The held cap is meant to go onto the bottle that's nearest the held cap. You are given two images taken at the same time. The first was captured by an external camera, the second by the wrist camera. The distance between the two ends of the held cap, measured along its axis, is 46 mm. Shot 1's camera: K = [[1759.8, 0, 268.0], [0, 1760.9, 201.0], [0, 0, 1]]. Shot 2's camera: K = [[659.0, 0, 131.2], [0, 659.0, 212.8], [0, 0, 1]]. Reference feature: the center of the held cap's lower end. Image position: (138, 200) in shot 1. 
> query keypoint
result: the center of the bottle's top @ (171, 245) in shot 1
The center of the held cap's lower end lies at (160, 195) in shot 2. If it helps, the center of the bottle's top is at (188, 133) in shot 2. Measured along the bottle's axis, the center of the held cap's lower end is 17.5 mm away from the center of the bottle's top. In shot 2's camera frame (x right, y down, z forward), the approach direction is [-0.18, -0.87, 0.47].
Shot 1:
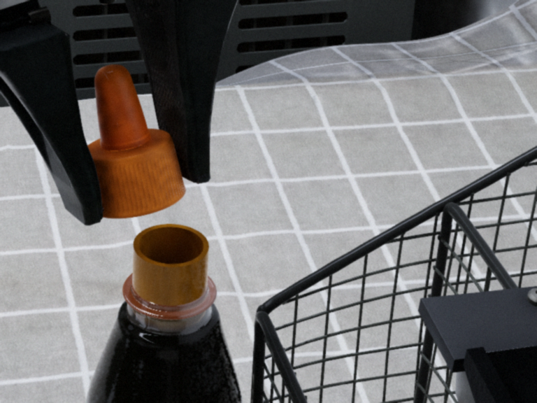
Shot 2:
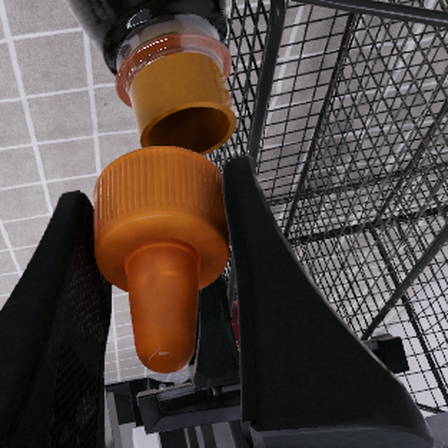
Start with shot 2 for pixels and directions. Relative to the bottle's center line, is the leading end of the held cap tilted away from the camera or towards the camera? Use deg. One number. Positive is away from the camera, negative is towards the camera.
17
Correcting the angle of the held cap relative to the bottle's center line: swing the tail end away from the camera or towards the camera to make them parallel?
away
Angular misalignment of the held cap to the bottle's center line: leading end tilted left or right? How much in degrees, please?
right, 7°
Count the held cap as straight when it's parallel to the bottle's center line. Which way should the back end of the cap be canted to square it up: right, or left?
It should be canted right.
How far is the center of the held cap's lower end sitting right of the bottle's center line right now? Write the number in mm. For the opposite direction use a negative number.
-10.5
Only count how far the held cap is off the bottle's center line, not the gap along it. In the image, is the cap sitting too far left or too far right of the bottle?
Left
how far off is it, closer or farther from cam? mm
closer, 3.8 mm
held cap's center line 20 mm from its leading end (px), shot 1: (126, 142)
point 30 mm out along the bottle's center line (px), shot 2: (217, 237)
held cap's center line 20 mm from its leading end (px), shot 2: (162, 260)
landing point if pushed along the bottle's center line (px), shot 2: (146, 135)
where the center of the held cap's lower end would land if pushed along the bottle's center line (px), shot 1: (137, 244)
